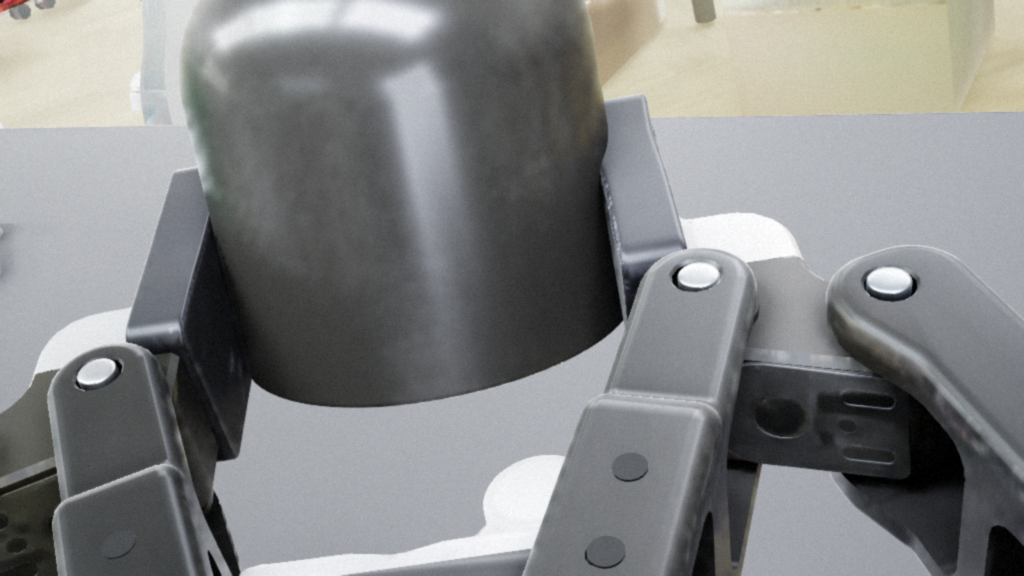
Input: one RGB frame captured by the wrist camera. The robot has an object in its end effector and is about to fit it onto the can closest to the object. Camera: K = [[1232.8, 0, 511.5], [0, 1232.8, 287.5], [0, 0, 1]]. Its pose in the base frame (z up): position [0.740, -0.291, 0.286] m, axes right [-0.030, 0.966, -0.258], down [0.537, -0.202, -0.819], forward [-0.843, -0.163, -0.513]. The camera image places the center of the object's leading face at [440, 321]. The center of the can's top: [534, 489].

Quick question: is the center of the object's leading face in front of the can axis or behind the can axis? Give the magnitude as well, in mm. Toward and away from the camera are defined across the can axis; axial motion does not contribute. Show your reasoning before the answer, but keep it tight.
Leading end at [440, 321], can at [534, 489]
Gap along the axis ≈ 33.1 mm
Pushed straight on, it lands at [504, 499]
Its miss has a component of 0.0 px away from the viewer
Scale that way ≈ 4.36 px/mm
Offset = 0.0 / 4.36 = 0.0 mm
Answer: 0.0 mm

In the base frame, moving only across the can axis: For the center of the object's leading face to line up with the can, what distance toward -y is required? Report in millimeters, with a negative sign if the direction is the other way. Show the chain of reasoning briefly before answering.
Move to the right ≈ 4.7 mm, along [-0.25, 0.97, 0.00]
Move away from the viewer ≈ 0.0 mm, along [-0.97, -0.25, 0.00]
y: 4.7 × 0.97 + 0.0 × -0.25 = 4.6 mm
Answer: -4.6

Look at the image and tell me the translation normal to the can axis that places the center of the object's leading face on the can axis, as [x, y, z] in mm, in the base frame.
[-1.2, 4.6, 0.0]

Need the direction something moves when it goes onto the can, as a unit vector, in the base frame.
[0.00, 0.00, -1.00]

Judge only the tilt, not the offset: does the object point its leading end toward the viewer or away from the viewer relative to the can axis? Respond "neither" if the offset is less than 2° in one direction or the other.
toward

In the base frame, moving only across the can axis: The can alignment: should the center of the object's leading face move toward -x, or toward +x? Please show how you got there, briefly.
Move to the right ≈ 4.7 mm, along [-0.25, 0.97, 0.00]
Move away from the viewer ≈ 0.0 mm, along [-0.97, -0.25, 0.00]
x: 4.7 × -0.25 + 0.0 × -0.97 = -1.2 mm
Answer: -x
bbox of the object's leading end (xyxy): [247, 254, 634, 408]
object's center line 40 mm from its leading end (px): [381, 25]
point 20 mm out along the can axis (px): [499, 384]
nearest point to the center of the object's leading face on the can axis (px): [473, 309]
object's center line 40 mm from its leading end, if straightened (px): [344, 50]
